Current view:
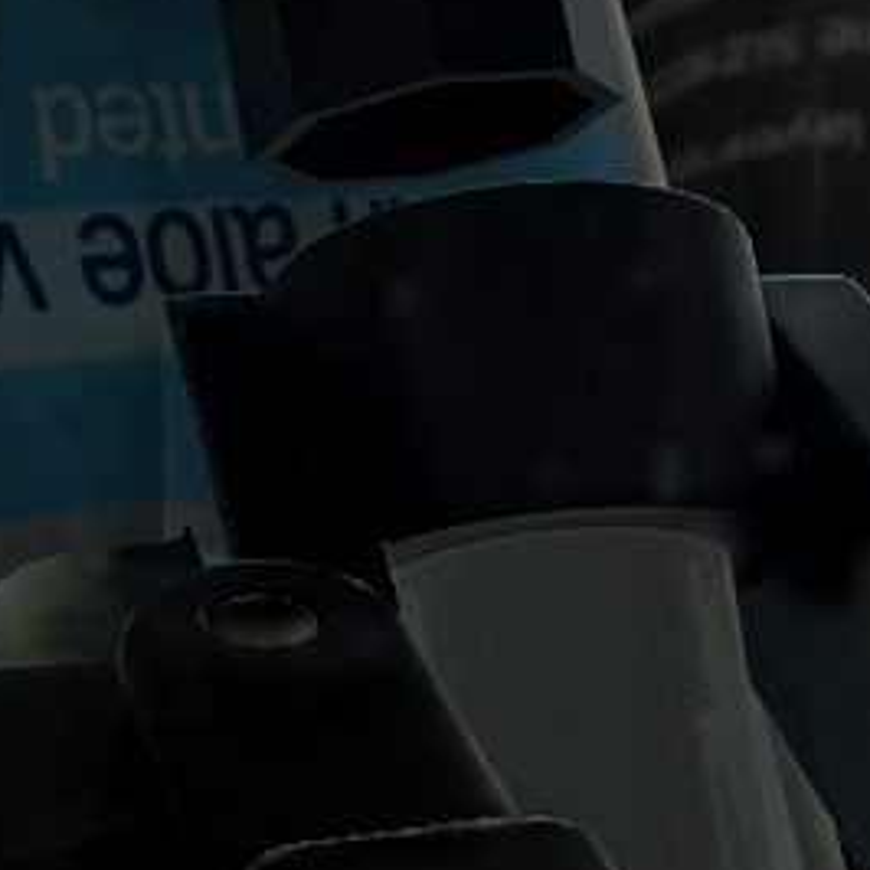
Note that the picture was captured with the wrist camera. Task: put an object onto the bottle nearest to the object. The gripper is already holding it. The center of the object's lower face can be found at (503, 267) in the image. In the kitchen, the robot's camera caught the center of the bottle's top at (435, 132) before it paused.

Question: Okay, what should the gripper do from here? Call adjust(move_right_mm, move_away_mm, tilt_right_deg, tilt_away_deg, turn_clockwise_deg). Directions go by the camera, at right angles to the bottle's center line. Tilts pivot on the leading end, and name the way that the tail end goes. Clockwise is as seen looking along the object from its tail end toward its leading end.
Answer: adjust(-2.0, -0.3, 3, 7, 0)
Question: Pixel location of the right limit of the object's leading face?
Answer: (748, 234)
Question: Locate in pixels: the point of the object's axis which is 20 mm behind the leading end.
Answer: (560, 630)
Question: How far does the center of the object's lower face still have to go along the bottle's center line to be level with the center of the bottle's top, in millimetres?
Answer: 8.2 mm
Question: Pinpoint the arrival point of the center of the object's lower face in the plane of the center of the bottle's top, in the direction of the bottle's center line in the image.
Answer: (471, 126)
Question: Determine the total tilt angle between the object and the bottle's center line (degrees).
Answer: 8
